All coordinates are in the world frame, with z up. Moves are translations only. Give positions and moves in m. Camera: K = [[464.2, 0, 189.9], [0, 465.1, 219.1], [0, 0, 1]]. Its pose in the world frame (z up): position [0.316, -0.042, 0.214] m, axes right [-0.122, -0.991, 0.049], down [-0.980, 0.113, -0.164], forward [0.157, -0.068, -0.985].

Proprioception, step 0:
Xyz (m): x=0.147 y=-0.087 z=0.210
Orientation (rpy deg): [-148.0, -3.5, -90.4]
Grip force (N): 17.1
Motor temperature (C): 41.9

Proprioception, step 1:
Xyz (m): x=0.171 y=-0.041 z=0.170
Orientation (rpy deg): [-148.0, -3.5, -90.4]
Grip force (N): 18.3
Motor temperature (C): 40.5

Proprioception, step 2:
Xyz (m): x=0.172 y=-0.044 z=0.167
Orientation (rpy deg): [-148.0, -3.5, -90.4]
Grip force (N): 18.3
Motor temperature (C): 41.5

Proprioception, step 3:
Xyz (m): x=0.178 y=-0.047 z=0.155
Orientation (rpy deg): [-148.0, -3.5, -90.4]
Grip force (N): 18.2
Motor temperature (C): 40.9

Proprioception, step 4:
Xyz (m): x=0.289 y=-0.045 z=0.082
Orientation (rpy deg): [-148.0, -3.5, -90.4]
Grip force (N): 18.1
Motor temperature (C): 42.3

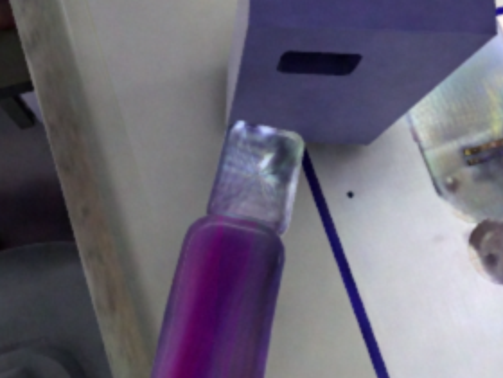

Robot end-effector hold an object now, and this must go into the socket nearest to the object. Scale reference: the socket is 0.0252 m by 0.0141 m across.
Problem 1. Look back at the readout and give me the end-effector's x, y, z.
x=0.289 y=-0.045 z=0.082
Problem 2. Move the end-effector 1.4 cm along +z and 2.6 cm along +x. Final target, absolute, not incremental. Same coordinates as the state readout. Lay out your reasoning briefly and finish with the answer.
Now at x=0.289 y=-0.045 z=0.082
Move by x=0.026 y=0.000 z=0.014
x: 0.289 + 0.026 = 0.315
y: -0.045 + 0.000 = -0.045
z: 0.082 + 0.014 = 0.096
Final answer: x=0.315 y=-0.045 z=0.096
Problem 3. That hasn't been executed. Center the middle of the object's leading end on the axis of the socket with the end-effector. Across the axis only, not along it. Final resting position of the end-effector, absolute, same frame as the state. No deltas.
x=0.286 y=-0.062 z=0.078
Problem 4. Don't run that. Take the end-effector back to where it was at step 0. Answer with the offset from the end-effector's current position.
x=-0.142 y=-0.042 z=0.128
